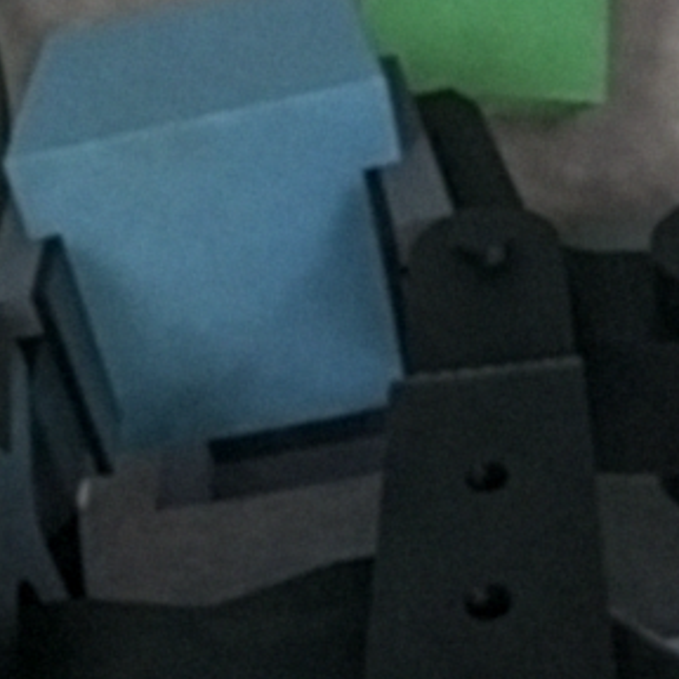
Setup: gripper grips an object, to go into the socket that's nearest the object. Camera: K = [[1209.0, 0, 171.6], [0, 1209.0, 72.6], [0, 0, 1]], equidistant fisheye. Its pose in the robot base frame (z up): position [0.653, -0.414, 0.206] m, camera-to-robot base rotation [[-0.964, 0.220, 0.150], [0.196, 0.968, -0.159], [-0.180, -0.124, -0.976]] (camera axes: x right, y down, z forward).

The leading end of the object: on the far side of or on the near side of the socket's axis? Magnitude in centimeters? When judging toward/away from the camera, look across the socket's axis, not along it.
0.76 cm to the near side

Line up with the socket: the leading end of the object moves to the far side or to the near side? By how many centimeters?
0.76 cm to the far side

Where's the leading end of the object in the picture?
[266, 335]

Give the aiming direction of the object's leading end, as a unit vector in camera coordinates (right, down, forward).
[0.23, 0.90, 0.36]

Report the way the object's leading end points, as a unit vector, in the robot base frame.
[0.03, 0.86, -0.51]

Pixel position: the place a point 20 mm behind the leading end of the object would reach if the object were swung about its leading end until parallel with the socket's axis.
[224, 180]

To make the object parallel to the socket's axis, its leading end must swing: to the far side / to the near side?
Near side

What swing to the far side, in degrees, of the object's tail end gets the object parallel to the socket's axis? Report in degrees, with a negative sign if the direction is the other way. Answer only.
4

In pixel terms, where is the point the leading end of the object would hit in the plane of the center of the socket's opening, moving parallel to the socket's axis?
[293, 436]

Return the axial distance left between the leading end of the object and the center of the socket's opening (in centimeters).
1.47

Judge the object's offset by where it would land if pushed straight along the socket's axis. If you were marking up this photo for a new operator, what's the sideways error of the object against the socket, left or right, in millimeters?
Left, 3.3 mm

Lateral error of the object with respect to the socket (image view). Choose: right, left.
Left

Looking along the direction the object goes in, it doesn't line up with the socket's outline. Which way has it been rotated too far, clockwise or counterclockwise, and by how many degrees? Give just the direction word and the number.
counterclockwise 2

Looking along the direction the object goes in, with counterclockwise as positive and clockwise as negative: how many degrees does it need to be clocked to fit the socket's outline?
-2°

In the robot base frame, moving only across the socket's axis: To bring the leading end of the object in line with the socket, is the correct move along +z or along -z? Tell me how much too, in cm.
0.71 cm -z

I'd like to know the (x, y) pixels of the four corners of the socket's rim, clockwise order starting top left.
[176, 348], [439, 295], [477, 453], [154, 512]

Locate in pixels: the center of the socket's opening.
[310, 396]

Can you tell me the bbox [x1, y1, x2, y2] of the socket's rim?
[154, 295, 477, 512]

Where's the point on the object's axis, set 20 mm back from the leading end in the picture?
[229, 185]

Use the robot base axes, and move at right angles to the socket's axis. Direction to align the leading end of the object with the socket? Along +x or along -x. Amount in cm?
0.23 cm -x
